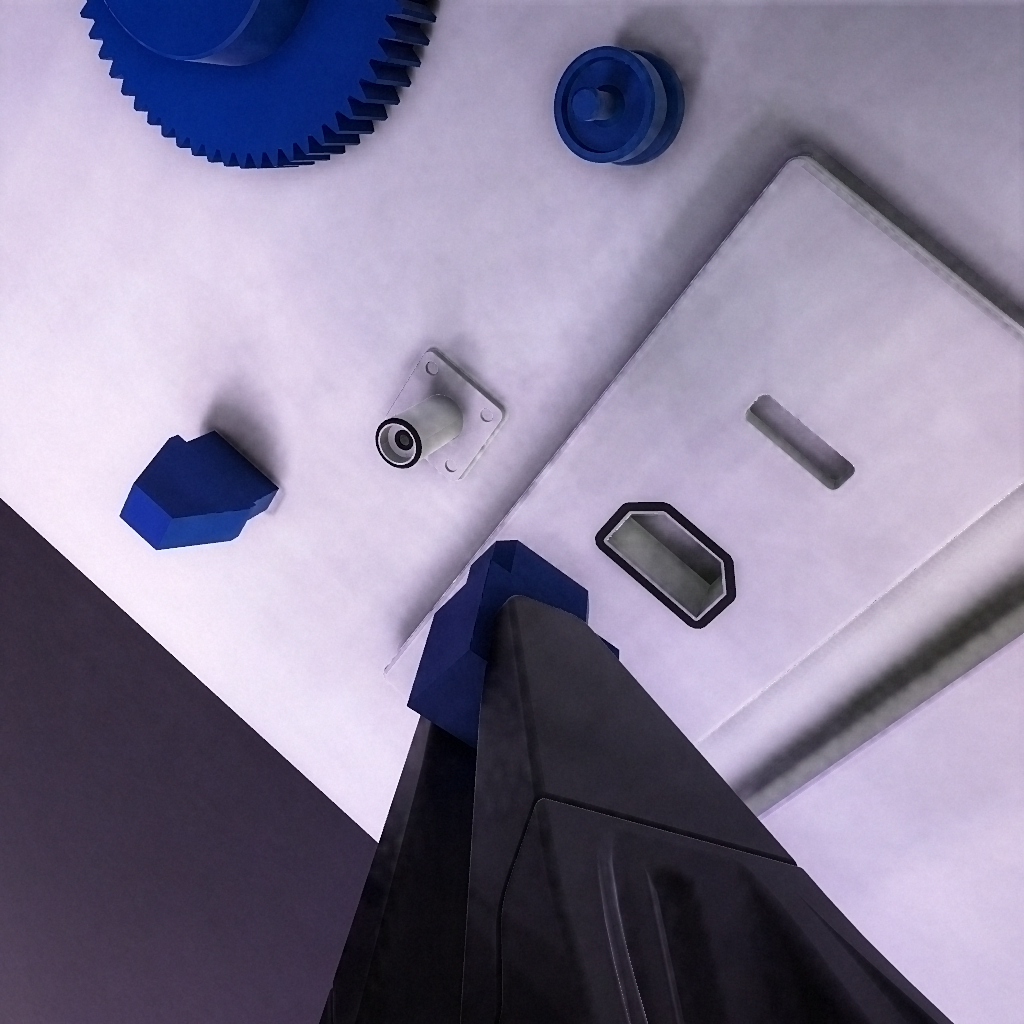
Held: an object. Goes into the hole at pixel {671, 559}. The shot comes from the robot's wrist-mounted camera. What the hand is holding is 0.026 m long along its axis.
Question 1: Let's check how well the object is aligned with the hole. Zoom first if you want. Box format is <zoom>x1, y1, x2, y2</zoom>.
<zoom>310, 220, 790, 700</zoom>
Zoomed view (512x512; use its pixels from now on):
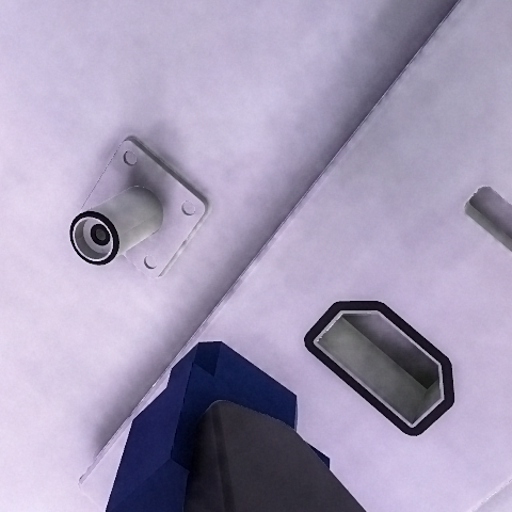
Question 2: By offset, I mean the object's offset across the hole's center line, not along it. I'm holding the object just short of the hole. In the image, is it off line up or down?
up
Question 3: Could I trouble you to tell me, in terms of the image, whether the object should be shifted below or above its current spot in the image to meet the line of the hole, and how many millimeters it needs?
Below, 4 mm
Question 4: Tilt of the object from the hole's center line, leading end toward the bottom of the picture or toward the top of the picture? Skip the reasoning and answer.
up
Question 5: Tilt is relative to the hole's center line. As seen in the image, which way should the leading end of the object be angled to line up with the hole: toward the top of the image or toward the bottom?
bottom
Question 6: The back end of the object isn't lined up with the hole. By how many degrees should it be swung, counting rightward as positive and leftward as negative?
-16°
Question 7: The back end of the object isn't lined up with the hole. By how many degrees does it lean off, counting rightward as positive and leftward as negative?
+16°
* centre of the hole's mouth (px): (385, 361)
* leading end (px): (239, 386)
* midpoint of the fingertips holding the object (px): (209, 470)
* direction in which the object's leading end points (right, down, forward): [0.12, -0.55, 0.82]
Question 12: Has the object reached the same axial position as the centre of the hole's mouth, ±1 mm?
no
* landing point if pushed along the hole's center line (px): (294, 322)
